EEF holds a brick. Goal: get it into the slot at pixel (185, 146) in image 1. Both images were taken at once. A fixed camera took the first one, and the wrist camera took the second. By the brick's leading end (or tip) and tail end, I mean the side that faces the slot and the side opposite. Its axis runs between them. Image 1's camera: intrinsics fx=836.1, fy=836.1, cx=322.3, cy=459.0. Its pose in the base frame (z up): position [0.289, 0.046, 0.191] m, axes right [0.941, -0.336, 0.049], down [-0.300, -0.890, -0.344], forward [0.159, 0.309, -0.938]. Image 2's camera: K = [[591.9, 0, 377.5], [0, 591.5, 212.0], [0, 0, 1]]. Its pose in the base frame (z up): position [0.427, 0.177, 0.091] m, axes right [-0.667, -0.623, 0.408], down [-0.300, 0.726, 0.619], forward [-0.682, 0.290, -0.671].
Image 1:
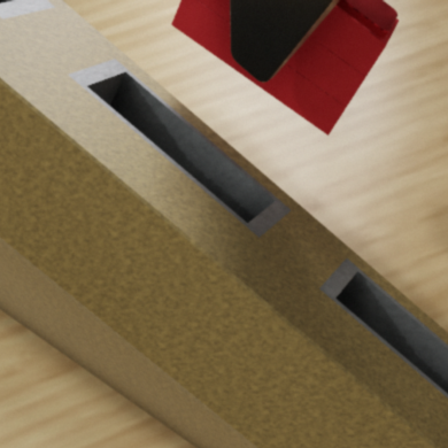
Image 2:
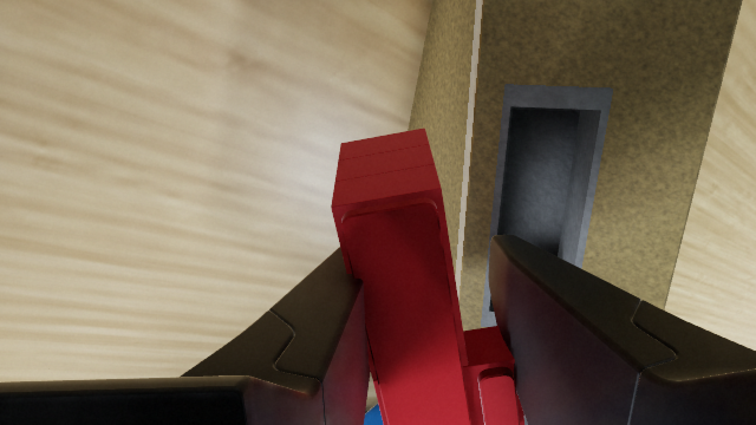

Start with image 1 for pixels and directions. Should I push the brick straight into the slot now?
Not yet. Swing the brick's tail end 2.2° right and 7.0° away from the camera, pivoting on its leading end. Turn it 11.1° clockwise, as seen from its tail end. Shift the brick 6.8 mm left and 28.1 mm toward the camera. Then slide it straight in.

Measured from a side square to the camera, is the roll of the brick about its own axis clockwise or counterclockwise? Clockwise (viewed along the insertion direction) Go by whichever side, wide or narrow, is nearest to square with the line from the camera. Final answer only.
clockwise
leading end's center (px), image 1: (260, 68)
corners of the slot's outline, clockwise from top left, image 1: (86, 86), (125, 71), (275, 200), (247, 223)
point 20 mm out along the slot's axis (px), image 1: (222, 79)
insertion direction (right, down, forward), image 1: [-0.54, 0.55, 0.64]
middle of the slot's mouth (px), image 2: (540, 219)
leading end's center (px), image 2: (403, 247)
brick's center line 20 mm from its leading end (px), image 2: (409, 302)
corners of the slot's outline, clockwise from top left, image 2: (510, 106), (601, 110), (565, 317), (489, 311)
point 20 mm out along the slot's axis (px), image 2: (553, 263)
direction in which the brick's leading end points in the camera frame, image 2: [-0.01, -0.42, 0.91]
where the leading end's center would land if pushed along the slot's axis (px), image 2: (409, 214)
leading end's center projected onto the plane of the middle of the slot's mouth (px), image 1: (232, 117)
